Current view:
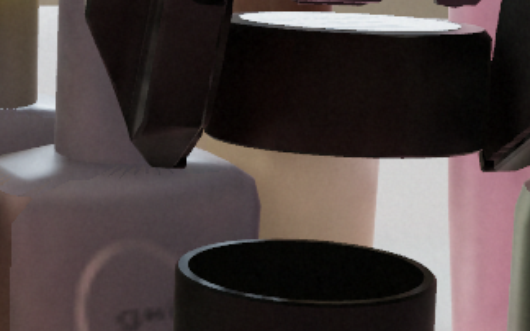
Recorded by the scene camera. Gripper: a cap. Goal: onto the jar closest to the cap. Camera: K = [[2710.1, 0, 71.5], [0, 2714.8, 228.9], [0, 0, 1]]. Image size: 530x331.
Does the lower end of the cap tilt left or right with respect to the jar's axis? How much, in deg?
0°
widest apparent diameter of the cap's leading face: 283 px
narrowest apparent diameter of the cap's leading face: 33 px
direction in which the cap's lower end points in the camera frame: [-0.04, 0.99, 0.15]
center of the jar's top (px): (305, 269)
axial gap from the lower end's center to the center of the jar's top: 12 mm
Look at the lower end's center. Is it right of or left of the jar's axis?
right
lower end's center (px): (344, 140)
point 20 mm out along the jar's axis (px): (315, 112)
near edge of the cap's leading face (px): (344, 157)
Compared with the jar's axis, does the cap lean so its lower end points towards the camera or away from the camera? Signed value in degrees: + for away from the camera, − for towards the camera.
-5
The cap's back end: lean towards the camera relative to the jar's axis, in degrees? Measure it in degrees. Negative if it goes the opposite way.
-5
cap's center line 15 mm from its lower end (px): (351, 26)
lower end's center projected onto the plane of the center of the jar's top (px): (339, 231)
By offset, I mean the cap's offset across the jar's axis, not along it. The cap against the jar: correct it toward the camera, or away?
toward the camera
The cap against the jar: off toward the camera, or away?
away
